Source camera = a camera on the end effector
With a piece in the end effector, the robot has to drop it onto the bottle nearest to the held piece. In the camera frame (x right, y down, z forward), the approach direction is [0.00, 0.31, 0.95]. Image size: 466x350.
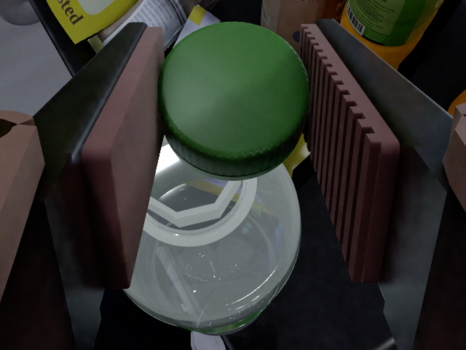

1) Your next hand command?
Move the piece 11 mm left and 7 mm toward the camera. Then guide it straight on.
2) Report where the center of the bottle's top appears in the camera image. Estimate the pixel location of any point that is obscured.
[185, 164]
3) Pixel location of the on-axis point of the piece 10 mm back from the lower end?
[233, 89]
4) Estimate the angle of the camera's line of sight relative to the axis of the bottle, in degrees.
20
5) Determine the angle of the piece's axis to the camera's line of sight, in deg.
25
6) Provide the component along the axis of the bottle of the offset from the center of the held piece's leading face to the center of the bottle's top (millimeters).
8
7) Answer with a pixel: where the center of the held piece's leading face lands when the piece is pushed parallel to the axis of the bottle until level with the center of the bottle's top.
[233, 128]
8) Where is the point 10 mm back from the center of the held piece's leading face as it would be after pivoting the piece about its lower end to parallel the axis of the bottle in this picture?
[232, 89]
